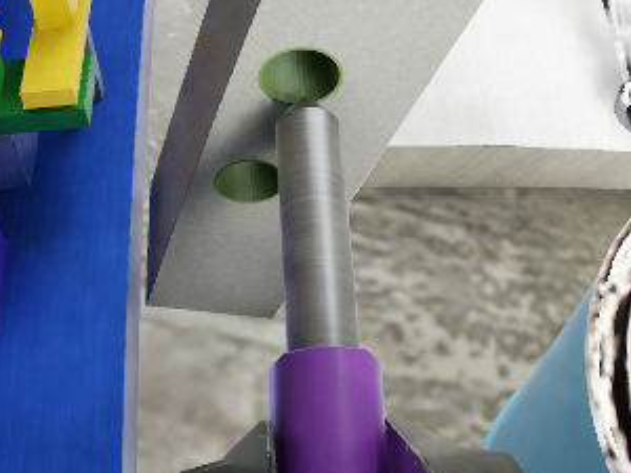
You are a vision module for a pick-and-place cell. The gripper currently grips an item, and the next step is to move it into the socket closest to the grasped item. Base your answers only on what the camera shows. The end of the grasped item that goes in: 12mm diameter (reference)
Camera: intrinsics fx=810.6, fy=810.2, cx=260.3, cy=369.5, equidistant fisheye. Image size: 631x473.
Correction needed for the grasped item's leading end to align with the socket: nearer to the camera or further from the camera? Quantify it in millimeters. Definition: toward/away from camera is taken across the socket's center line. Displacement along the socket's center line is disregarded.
Nearer, 6 mm

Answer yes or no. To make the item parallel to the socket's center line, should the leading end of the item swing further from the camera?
Yes

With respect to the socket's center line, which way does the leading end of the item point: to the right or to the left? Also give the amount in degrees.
Right, 1 deg

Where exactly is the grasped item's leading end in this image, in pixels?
(305, 99)

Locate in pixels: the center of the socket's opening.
(300, 77)

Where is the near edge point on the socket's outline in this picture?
(297, 49)

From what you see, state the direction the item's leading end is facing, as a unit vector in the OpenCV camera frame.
[-0.04, -0.95, 0.31]

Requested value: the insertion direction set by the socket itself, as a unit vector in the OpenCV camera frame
[-0.04, -0.91, 0.41]

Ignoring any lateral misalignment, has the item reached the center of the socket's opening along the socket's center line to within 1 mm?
Yes

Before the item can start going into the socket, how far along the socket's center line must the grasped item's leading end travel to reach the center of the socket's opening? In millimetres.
0 mm

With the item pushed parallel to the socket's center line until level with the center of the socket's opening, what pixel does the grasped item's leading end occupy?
(304, 97)

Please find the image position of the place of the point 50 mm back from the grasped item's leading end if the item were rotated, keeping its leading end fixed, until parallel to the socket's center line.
(325, 332)
